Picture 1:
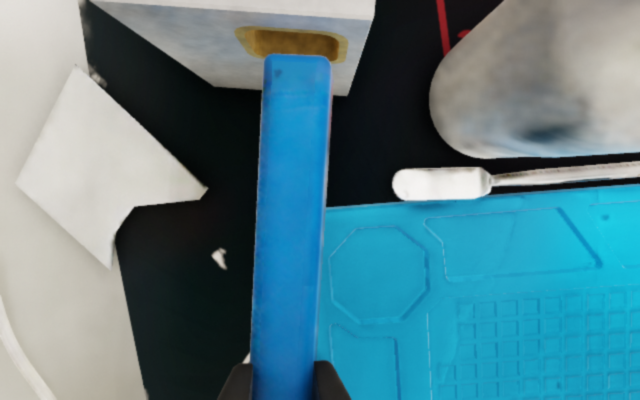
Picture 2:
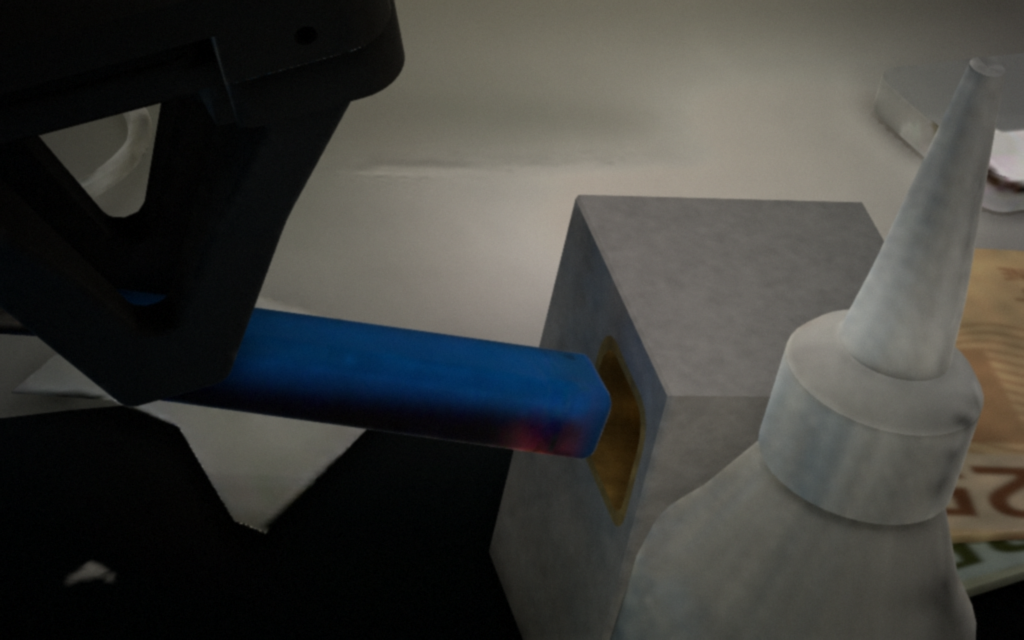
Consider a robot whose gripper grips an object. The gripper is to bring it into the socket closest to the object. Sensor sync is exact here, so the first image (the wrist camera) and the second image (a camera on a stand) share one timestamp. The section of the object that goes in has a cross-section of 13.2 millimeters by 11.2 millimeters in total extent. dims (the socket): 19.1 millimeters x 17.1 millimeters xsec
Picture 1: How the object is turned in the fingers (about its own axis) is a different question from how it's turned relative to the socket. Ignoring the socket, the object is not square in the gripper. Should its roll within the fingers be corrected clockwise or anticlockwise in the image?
Clockwise

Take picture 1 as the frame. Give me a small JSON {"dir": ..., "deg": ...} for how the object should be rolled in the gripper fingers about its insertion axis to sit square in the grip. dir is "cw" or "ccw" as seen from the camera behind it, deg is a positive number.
{"dir": "cw", "deg": 13}

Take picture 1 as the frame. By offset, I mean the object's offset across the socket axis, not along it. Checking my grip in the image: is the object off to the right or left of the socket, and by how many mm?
Right, 1 mm

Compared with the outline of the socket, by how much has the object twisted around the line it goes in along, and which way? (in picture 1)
Anticlockwise, 6°.

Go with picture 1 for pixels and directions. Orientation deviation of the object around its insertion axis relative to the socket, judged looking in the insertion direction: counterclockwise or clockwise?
counterclockwise

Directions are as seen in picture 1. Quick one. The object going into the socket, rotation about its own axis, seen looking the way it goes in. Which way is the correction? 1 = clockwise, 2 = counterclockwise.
1

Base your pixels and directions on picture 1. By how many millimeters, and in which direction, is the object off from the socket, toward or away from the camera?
5 mm toward the camera

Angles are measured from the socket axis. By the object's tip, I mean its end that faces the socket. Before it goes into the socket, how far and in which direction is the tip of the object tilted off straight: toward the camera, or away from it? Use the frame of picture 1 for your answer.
9° away from the camera

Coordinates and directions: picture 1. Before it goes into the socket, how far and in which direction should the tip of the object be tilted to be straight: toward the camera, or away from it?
9° toward the camera
